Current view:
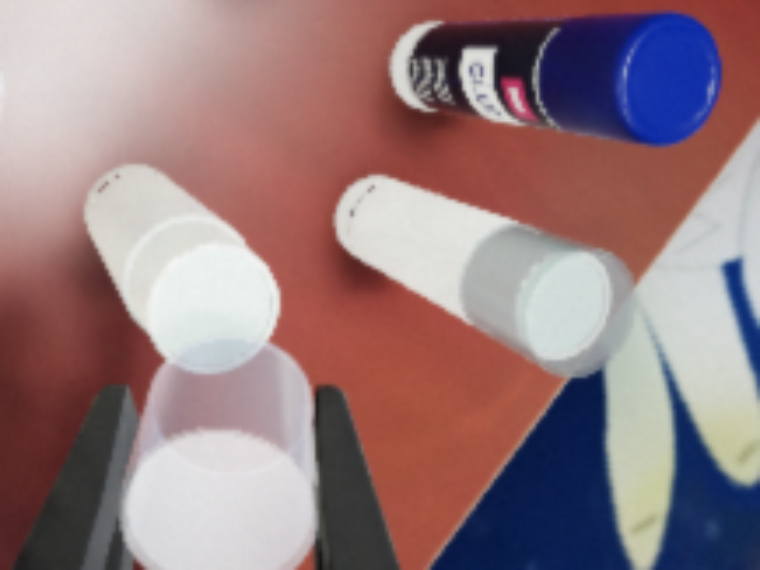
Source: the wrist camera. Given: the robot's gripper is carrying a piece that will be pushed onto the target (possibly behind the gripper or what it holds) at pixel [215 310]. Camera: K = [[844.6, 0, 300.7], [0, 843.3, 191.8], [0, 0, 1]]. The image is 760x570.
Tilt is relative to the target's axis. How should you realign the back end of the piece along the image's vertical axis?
Tilt it up
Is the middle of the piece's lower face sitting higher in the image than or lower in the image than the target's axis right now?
Lower
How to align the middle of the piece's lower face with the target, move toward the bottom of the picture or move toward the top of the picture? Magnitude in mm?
Up, 11.1 mm
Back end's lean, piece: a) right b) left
b
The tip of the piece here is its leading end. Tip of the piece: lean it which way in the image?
Left
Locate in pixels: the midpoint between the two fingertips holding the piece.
(224, 400)
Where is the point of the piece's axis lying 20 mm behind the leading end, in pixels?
(222, 492)
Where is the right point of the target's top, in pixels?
(280, 303)
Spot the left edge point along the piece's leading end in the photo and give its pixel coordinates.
(147, 405)
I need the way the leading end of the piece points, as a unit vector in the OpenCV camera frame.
[-0.02, -0.30, 0.95]
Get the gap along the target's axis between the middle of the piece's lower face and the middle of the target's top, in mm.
13.8 mm
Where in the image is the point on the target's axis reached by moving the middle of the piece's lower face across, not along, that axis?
(237, 337)
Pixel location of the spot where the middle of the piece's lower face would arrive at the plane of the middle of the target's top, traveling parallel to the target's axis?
(209, 374)
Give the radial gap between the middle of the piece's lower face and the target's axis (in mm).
11.1 mm
